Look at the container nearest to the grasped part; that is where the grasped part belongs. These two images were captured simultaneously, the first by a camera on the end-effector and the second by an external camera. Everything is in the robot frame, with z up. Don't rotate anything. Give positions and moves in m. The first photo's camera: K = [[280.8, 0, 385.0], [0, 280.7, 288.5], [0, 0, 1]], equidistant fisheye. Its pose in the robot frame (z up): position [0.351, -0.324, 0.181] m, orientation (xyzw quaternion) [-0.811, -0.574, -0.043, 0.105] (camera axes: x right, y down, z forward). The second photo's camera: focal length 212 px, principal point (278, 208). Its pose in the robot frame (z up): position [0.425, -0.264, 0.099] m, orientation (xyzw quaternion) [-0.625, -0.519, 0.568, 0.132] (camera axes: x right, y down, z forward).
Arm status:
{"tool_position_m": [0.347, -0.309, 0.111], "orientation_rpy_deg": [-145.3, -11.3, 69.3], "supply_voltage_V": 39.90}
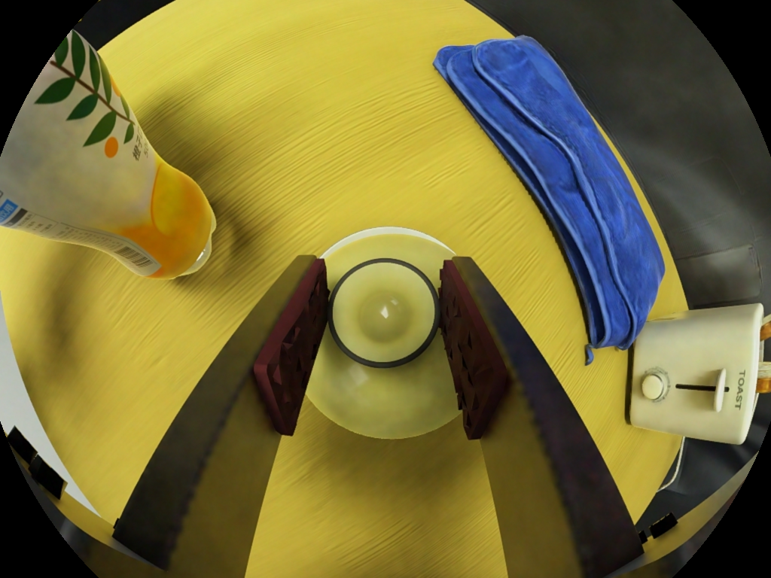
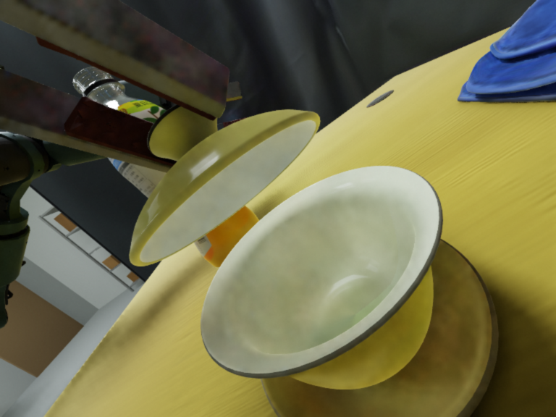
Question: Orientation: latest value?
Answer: [-145.3, -11.3, 69.3]
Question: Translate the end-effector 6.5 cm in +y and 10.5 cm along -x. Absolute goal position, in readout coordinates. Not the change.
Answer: [0.242, -0.244, 0.111]
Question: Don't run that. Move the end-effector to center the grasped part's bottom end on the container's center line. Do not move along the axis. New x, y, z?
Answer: [0.347, -0.300, 0.111]
